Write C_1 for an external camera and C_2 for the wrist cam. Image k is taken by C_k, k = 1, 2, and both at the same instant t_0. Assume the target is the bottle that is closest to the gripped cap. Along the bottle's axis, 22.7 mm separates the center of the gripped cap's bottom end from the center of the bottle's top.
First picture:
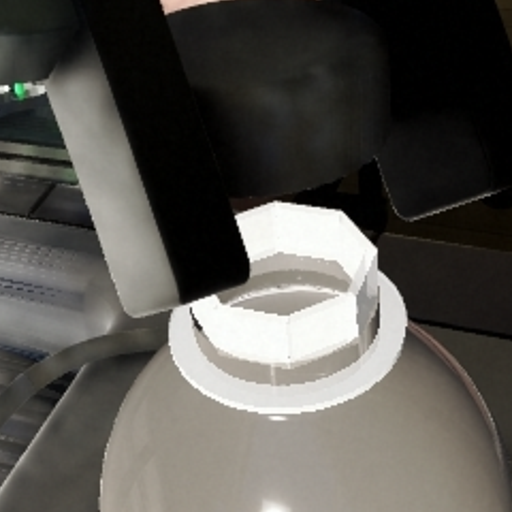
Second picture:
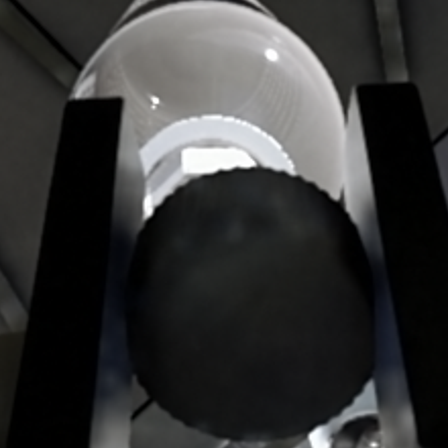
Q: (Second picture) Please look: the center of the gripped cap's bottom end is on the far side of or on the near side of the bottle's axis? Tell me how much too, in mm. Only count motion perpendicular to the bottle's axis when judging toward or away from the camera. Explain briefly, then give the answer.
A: The second picture: leading end at [249, 275], bottle at [212, 235]
The first picture: leading end at [254, 135], bottle at [280, 258]
Let g be the gap along the axis, d the offset away from the second picture's camera, and s the offset to the right in the second picture
s ≈ 4.2 mm
In the second picture it looks 5.2 mm out along the axis: 0.41 g + 0.91 d - 0.04 s = 5.2
In the first picture it looks 13.9 mm out along the axis: 0.78 g + 0.54 d - 0.33 s = 13.9
Solving: g = 22.5 mm, d = -4.3 mm
Answer: 4.3 mm to the near side
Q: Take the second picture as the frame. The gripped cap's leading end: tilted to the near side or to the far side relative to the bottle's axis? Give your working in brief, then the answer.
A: If it were straight, the gripped cap would be seen about 27° from end-on
It's seen about 33° from end-on
Its rear end leans 33 - 27 = 6° to the far side, so its leading end points to the near side
Answer: near side
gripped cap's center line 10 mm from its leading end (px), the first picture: [247, 50]
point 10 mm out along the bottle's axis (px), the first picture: [273, 195]
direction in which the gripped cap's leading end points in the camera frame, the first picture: [0.10, 0.85, 0.52]
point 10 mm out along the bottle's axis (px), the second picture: [215, 264]
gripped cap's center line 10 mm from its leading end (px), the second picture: [251, 328]
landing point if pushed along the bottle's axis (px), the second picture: [235, 205]
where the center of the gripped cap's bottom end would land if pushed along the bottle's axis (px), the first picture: [271, 288]
